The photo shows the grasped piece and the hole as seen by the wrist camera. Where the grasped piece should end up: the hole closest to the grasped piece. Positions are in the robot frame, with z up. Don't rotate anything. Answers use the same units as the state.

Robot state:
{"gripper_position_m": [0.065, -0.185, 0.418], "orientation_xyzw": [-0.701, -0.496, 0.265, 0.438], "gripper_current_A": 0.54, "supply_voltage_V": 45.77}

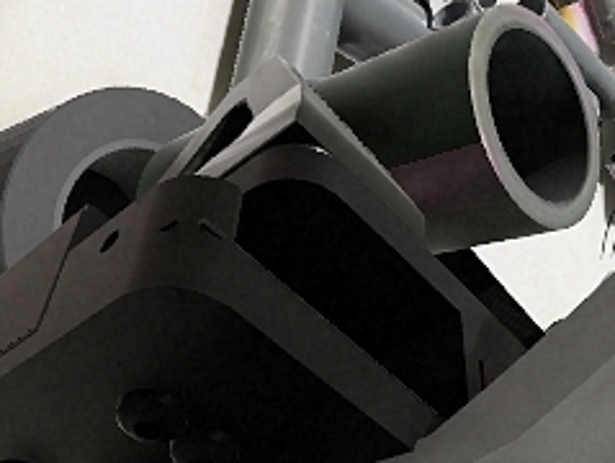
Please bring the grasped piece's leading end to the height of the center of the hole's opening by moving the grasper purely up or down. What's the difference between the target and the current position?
[0.000, 0.000, -0.025]
